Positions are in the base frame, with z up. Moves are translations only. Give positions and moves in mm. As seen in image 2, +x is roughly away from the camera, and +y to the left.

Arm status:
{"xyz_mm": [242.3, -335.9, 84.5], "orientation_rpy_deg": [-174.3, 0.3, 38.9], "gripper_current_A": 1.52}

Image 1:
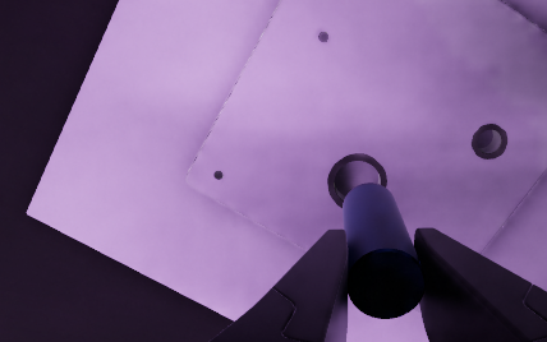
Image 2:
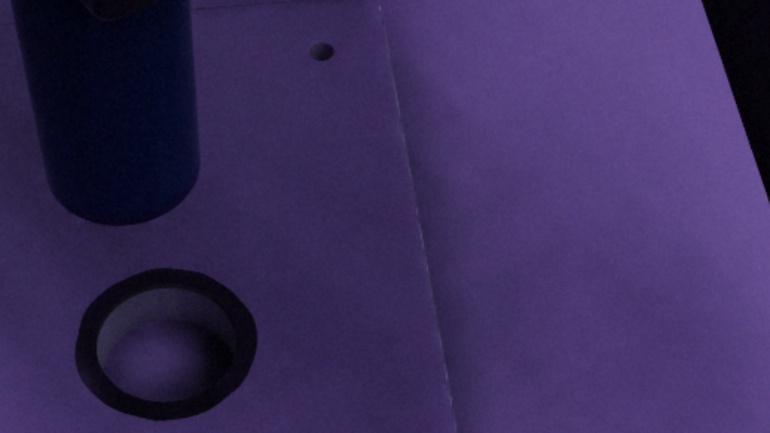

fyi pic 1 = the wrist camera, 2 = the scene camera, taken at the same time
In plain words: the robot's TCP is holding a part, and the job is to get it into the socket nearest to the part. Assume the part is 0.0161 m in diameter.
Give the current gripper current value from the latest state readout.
1.52 A

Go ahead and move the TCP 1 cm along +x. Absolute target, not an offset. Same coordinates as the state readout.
[252.3, -335.9, 84.5]
